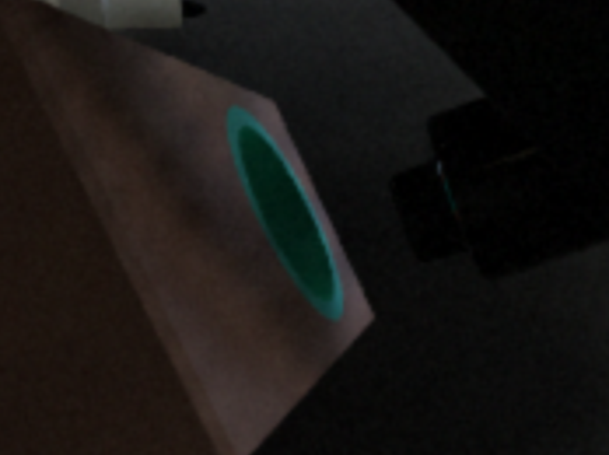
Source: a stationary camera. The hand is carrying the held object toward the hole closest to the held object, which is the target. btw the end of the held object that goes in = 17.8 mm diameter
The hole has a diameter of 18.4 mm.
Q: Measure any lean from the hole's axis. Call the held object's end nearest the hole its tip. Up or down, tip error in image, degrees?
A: Up 4°

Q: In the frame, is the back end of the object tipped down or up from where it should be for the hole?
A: down

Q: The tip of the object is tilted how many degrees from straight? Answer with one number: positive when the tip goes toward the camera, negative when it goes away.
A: +2°

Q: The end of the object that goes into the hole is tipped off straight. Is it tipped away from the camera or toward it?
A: toward

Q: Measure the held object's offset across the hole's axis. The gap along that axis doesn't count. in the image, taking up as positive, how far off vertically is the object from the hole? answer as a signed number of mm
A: -5.2 mm

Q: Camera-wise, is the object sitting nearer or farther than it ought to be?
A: farther
